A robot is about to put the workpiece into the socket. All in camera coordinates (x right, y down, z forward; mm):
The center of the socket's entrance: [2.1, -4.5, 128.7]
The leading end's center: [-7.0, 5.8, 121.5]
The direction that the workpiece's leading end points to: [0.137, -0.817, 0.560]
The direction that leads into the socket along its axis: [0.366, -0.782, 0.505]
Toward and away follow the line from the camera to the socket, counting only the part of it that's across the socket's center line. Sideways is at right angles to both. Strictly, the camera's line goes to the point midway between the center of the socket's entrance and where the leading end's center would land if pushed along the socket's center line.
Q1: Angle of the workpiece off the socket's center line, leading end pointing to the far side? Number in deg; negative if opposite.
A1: 5
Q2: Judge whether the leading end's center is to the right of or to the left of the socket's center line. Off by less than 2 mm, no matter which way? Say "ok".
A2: Left
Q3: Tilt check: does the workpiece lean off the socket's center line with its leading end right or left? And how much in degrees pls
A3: Left, 13°
